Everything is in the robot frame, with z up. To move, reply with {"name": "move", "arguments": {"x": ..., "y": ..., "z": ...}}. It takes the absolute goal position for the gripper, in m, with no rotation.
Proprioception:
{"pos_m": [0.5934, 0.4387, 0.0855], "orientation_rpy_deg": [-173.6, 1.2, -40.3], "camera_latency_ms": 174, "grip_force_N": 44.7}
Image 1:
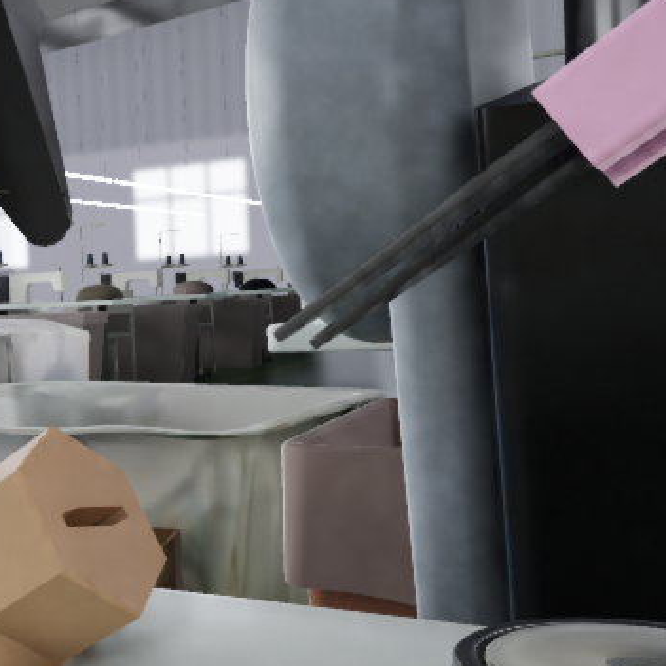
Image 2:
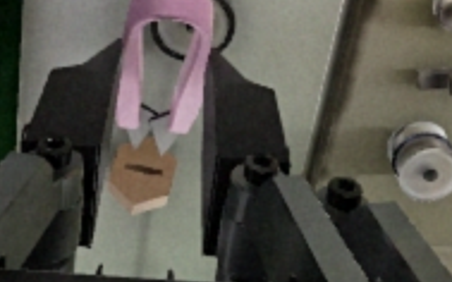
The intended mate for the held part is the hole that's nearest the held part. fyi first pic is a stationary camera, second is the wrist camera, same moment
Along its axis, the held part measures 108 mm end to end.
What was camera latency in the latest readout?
174 ms

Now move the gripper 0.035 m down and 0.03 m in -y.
{"name": "move", "arguments": {"x": 0.5934, "y": 0.4087, "z": 0.0505}}
